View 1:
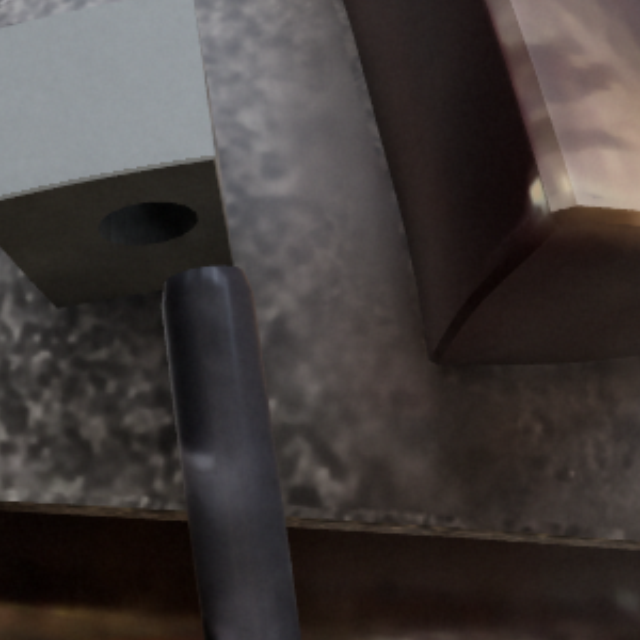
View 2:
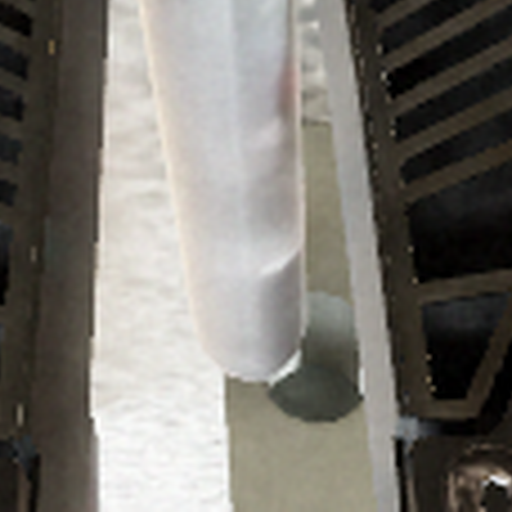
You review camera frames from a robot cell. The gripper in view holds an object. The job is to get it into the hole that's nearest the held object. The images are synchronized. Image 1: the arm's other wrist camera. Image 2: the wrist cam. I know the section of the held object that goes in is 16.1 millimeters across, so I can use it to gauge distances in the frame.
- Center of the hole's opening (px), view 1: (147, 224)
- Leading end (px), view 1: (204, 277)
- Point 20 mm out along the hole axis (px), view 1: (159, 329)
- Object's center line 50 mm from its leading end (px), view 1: (242, 565)
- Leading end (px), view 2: (251, 328)
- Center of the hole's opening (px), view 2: (314, 355)
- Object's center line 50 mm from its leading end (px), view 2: (232, 134)
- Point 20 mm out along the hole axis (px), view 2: (313, 301)
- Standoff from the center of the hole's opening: 11.9 mm
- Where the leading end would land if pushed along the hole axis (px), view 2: (254, 359)
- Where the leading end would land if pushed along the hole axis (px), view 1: (197, 216)
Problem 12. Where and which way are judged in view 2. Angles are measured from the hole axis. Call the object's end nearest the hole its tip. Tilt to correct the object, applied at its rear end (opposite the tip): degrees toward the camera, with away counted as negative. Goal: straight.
4°
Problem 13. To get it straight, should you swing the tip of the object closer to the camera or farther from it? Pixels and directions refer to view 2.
farther
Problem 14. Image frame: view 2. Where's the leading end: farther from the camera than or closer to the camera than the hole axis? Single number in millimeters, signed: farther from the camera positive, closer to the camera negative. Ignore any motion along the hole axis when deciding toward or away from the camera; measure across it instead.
-0.2
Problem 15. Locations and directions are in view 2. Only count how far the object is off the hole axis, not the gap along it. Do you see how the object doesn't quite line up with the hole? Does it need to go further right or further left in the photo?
It needs to go further right.
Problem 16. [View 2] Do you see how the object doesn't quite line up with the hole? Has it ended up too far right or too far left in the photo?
It's ended up too far left.
